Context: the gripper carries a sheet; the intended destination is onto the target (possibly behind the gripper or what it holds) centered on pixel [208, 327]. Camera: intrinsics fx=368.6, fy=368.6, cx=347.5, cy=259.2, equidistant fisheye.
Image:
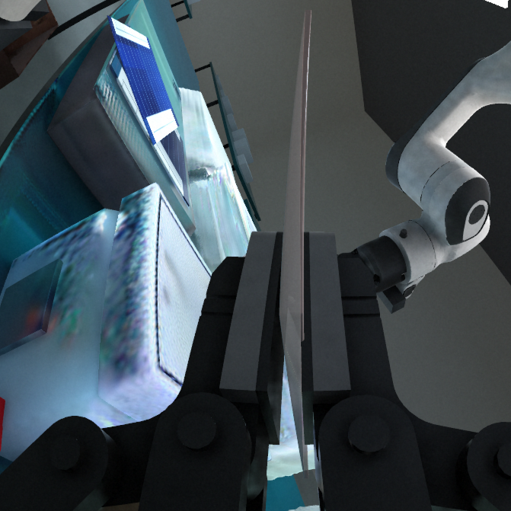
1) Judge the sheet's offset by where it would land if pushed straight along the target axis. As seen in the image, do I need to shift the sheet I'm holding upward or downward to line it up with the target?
downward

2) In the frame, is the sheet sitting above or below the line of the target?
Above

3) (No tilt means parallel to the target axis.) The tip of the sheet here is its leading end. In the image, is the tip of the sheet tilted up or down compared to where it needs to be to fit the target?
up

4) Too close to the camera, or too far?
Too close.
